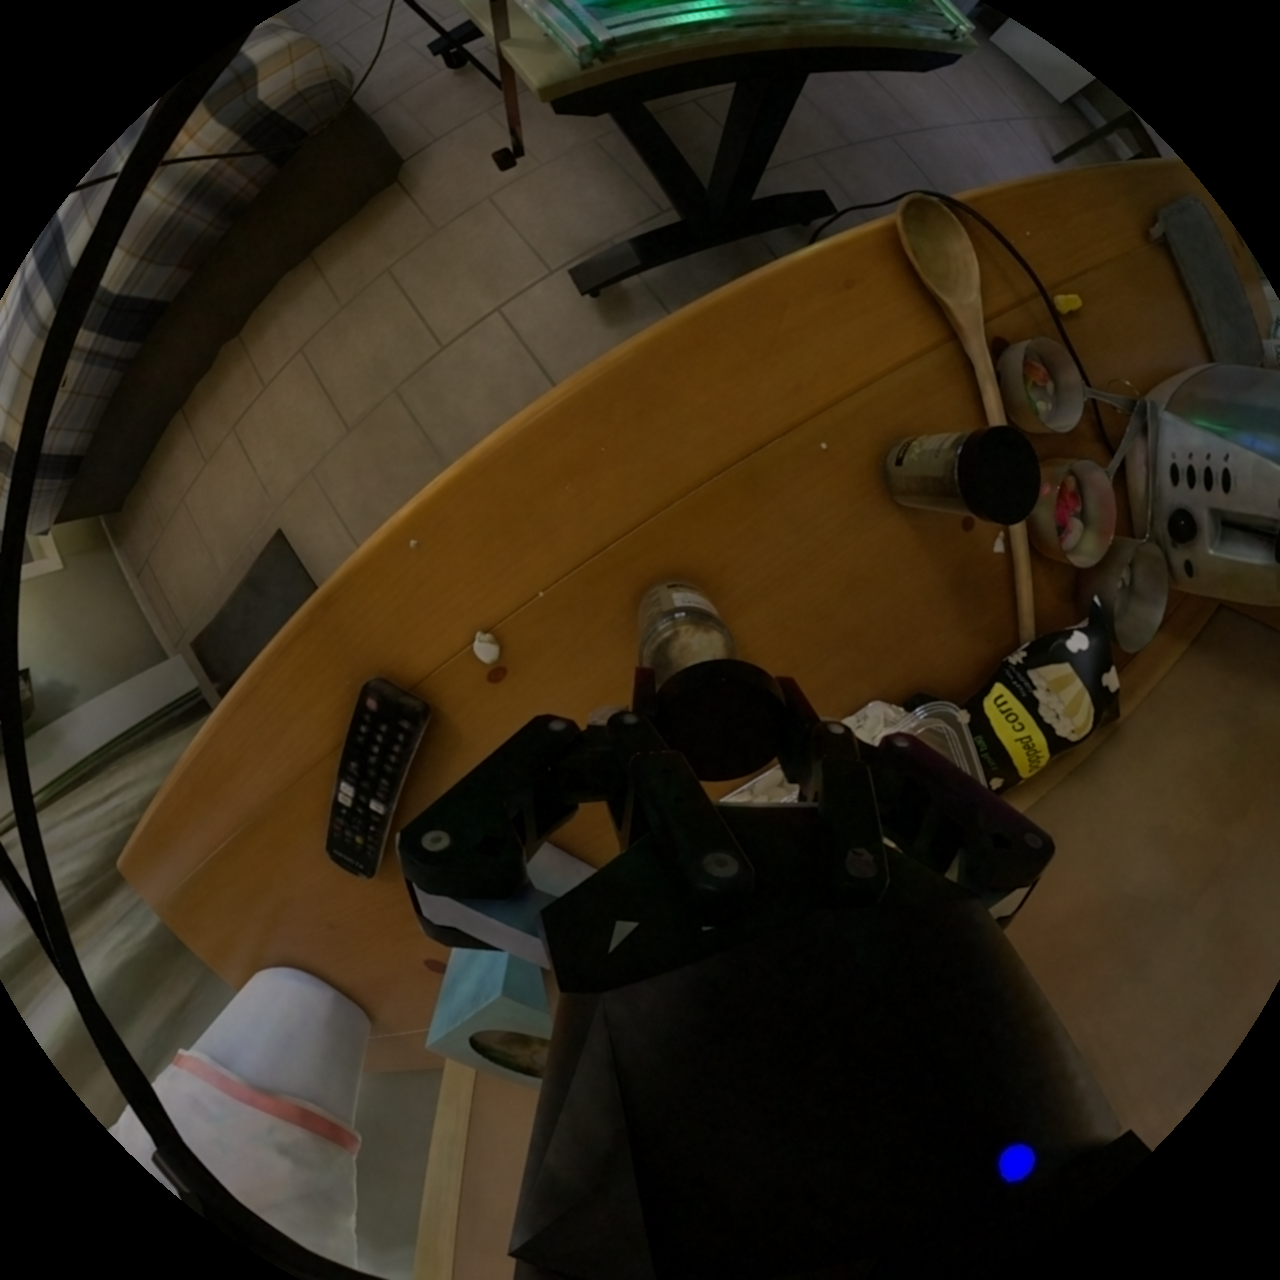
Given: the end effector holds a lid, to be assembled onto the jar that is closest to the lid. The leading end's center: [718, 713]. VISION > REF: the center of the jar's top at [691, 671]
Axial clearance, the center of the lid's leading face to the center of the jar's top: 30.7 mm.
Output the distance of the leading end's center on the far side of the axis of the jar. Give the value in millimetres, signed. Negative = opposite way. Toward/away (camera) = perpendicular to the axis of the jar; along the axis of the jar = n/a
4.4

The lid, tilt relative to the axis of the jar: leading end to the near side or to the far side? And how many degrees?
13° to the near side

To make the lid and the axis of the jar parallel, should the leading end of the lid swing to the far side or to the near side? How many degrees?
13° to the far side

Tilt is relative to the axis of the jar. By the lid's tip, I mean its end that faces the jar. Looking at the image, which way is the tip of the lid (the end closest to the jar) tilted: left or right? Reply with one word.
right

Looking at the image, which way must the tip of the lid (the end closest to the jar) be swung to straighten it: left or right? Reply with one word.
left
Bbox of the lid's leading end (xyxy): [650, 657, 784, 760]
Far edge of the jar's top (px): [704, 711]
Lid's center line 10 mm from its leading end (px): [721, 735]
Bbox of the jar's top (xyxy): [643, 625, 737, 714]
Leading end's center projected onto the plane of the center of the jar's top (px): [705, 677]
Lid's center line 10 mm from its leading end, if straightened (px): [723, 728]
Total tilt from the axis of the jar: 15°
